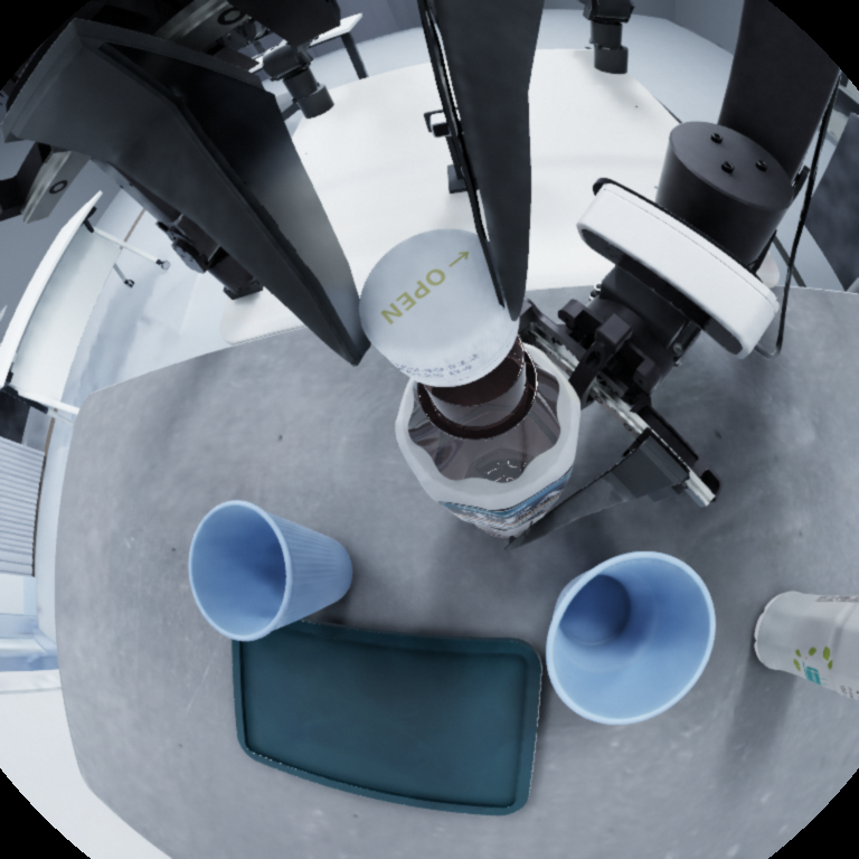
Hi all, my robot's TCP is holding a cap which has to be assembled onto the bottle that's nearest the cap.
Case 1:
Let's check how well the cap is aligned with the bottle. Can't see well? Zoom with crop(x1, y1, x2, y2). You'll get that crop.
crop(350, 250, 560, 460)
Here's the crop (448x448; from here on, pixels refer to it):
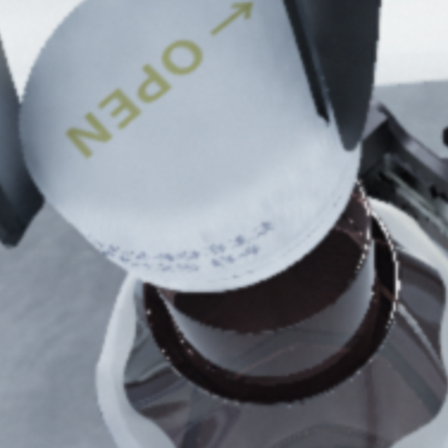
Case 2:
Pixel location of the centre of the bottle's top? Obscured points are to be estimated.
(255, 223)
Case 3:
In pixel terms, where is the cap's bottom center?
(215, 154)
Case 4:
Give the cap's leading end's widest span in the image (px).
290 px
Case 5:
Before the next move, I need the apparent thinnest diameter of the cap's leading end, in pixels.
245 px
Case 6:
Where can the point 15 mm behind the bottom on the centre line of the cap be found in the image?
(166, 75)
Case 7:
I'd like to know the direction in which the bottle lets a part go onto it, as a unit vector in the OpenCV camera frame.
[0.23, 0.31, 0.92]
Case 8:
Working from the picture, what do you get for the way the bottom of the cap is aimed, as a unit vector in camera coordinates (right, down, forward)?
[0.32, 0.21, 0.92]
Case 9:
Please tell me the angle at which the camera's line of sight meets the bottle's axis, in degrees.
31°
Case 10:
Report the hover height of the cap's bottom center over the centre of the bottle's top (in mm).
5.4 mm
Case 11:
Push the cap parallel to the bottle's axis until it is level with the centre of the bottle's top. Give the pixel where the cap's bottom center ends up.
(224, 182)
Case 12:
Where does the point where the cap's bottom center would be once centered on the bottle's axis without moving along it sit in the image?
(247, 197)
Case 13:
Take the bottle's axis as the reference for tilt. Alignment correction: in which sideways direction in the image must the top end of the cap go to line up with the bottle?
Right
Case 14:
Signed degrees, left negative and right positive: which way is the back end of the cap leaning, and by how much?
-7°
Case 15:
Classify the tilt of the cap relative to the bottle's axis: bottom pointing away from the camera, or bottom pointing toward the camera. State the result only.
Away
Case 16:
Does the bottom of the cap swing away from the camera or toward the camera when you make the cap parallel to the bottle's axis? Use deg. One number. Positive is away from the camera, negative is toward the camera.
-4
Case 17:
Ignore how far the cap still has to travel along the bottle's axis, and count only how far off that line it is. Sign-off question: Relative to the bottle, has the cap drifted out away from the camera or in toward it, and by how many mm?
Out away from the camera, 6.1 mm
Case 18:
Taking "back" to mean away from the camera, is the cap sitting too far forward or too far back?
too far back
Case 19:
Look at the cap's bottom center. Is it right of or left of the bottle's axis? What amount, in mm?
Left, 1.8 mm
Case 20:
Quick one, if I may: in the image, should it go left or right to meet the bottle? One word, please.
right
